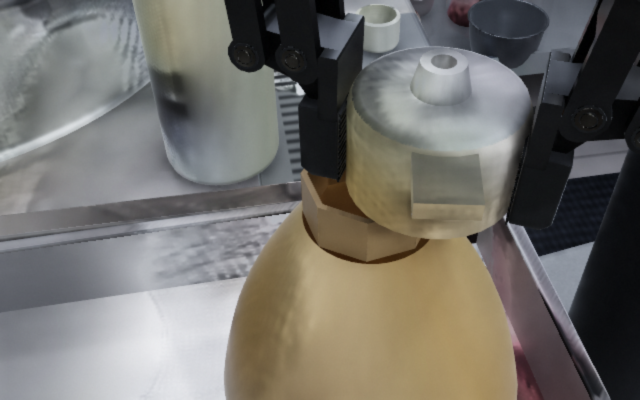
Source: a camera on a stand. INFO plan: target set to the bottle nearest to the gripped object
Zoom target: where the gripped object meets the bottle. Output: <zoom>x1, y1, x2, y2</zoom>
<zoom>210, 0, 600, 390</zoom>
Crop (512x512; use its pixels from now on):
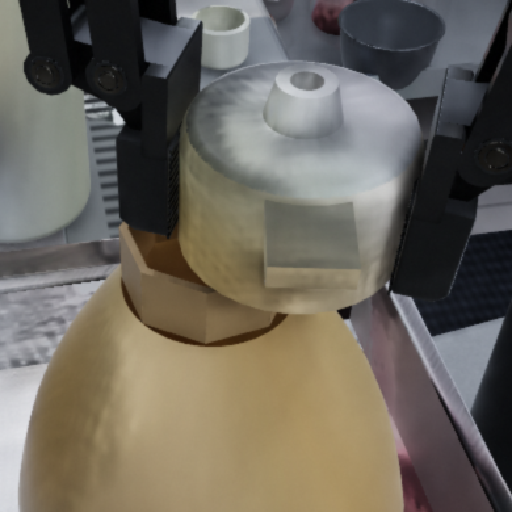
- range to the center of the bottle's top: 16.3 cm
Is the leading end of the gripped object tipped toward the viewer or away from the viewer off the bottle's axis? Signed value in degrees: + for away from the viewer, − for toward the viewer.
-1
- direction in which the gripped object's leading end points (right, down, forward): [0.02, 0.73, 0.69]
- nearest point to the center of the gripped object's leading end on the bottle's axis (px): (208, 211)
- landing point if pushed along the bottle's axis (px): (286, 255)
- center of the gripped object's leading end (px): (288, 238)
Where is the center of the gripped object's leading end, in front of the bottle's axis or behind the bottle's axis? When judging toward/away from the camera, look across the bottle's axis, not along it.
in front
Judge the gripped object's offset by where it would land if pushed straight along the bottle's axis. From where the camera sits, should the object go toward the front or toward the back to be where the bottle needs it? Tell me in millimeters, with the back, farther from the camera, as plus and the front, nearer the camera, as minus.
+5.4 mm
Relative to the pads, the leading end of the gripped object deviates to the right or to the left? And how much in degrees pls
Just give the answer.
right, 1 deg
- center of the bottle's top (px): (208, 229)
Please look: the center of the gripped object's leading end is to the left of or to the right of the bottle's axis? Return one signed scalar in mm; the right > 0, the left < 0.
13.7
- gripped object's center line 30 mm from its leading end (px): (306, 83)
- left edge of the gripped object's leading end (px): (178, 230)
